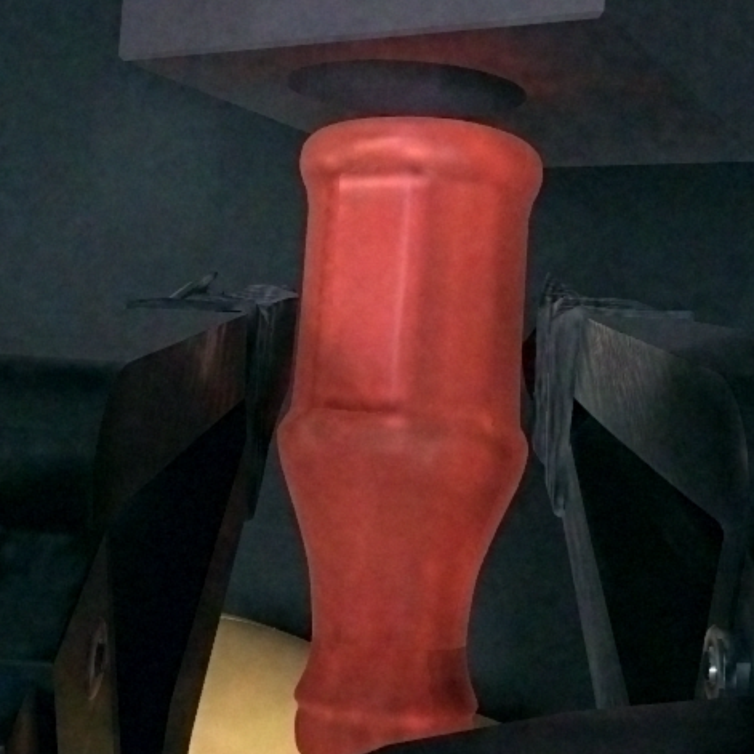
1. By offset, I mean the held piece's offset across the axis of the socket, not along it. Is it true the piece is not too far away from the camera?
Yes
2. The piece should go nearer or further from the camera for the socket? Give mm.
Further, 6.8 mm.
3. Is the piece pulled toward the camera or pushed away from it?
pulled
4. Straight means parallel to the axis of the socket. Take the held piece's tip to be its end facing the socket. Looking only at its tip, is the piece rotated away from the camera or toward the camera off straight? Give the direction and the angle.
Away from the camera, 6°
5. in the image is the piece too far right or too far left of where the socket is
too far right
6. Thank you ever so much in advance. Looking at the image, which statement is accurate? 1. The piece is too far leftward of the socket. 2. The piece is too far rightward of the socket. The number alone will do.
2
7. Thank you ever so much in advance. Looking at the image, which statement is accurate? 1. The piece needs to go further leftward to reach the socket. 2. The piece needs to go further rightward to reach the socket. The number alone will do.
1
